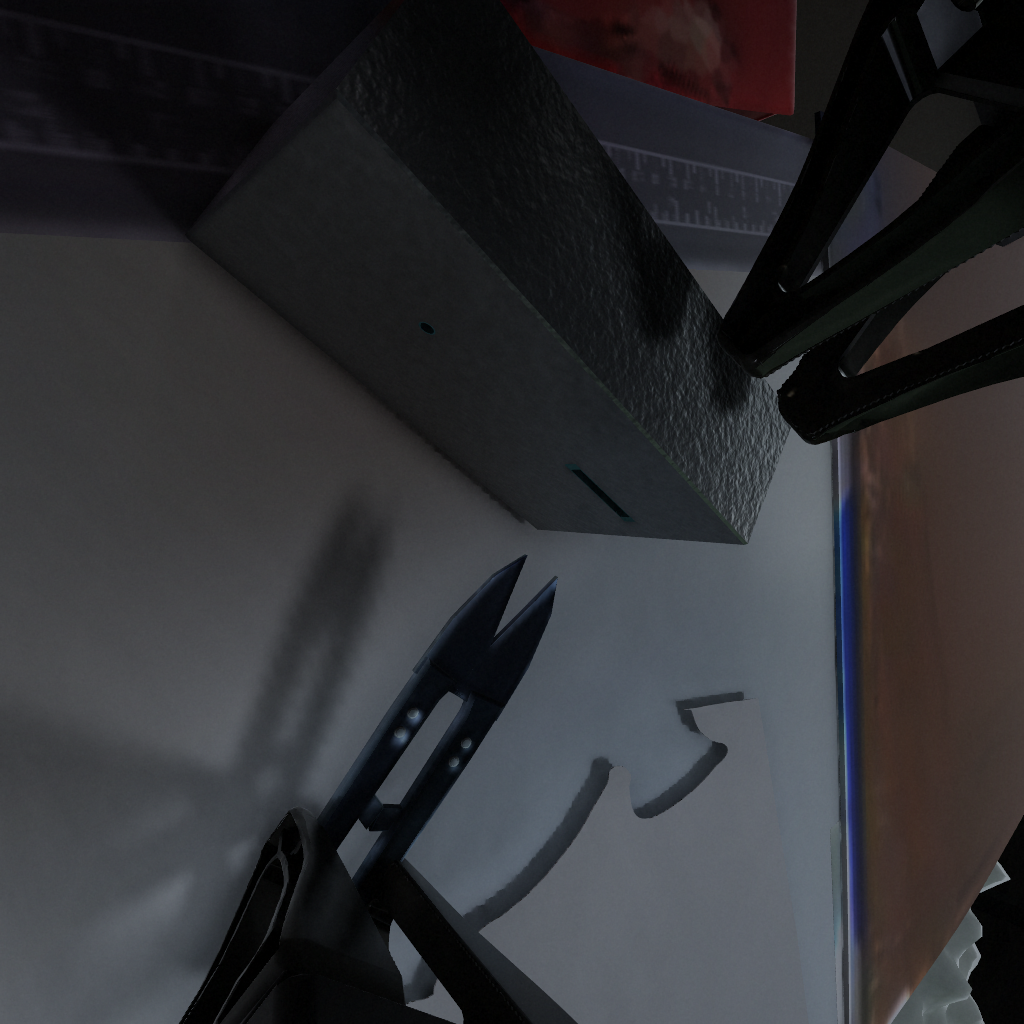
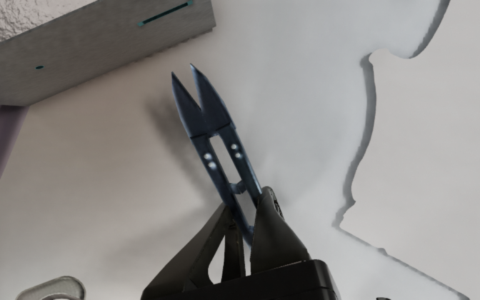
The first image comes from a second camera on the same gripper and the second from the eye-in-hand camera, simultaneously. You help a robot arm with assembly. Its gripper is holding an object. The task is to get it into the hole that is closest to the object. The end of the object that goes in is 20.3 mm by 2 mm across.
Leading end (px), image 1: (541, 565)
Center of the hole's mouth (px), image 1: (601, 494)
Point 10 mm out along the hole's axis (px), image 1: (585, 528)
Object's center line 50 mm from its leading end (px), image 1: (422, 745)
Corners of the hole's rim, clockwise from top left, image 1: (570, 469), (580, 469), (629, 517), (620, 516)
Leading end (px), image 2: (181, 67)
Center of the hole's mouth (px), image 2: (165, 13)
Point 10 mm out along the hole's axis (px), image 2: (174, 35)
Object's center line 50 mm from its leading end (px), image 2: (225, 159)
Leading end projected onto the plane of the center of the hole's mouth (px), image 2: (161, 20)
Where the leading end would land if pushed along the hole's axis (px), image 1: (578, 486)

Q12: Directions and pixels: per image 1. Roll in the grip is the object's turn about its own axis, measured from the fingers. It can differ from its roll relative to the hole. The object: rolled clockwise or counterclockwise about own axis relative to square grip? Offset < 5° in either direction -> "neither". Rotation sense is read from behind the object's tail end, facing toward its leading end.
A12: neither

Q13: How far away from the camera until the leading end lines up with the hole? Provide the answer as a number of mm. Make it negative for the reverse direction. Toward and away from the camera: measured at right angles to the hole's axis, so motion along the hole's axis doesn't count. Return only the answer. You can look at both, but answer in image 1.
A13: -2

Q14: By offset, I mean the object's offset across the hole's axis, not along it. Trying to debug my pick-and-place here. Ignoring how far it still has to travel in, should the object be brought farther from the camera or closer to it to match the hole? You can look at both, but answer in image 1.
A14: Closer

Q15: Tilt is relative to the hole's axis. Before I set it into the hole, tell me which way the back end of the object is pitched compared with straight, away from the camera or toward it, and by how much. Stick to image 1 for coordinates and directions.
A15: Away from the camera by 12°

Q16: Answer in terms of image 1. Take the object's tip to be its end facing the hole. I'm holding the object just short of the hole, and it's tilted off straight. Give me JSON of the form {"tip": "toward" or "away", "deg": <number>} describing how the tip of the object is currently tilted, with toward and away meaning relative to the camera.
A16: {"tip": "toward", "deg": 12}

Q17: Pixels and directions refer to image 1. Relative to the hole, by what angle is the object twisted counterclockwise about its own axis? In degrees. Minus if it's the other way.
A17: +13

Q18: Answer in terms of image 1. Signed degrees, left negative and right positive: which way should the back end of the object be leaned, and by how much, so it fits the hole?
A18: +8°

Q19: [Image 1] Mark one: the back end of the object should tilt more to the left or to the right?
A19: right
